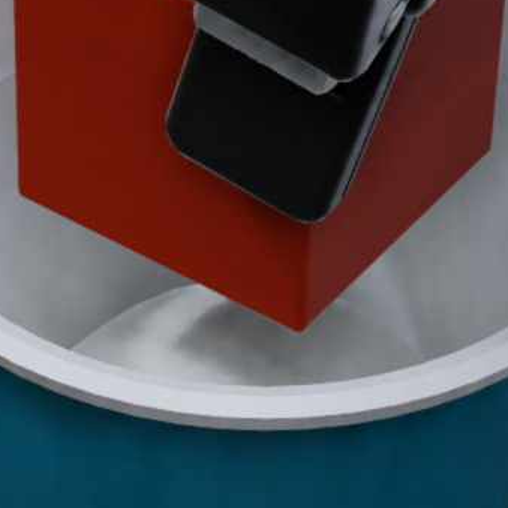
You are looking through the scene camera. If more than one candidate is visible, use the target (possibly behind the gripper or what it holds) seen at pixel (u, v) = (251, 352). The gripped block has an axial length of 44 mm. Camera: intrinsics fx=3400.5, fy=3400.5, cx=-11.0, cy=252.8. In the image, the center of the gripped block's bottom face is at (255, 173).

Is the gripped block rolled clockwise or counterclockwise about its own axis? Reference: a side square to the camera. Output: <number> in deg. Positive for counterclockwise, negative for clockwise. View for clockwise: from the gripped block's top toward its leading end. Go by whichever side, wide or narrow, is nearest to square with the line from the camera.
-34

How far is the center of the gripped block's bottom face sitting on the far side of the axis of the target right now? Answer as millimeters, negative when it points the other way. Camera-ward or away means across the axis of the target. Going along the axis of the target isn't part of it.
8.3

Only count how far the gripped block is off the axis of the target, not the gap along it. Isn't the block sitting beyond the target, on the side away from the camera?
Yes

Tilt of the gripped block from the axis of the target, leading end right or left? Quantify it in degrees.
0°

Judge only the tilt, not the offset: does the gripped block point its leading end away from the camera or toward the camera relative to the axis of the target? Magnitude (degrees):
Toward, 1°
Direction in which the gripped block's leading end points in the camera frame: [0.02, 0.74, 0.67]
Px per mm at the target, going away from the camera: 5.4
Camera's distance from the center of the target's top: 44.7 cm
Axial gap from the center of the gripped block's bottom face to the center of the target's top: 24.1 mm
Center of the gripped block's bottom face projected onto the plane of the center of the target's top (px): (250, 308)
